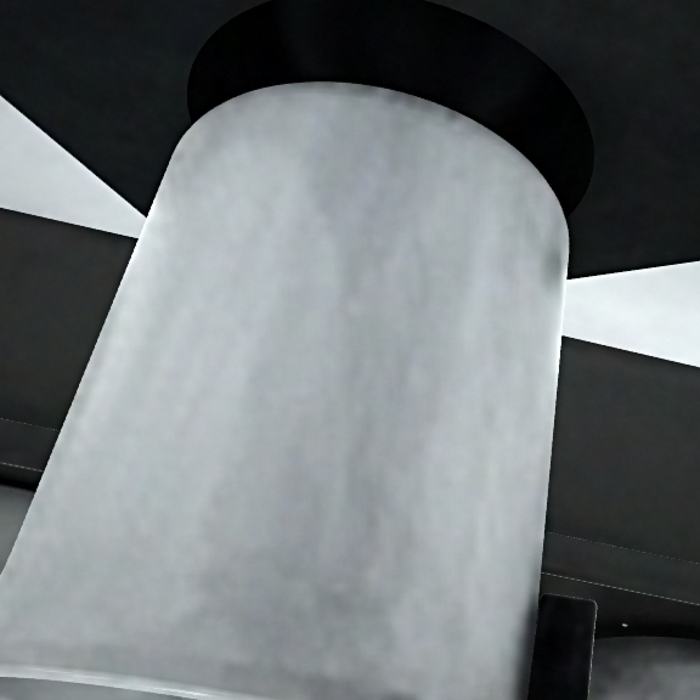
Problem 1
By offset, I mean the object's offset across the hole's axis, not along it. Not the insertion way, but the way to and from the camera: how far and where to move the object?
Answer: 3.1 mm farther from the camera
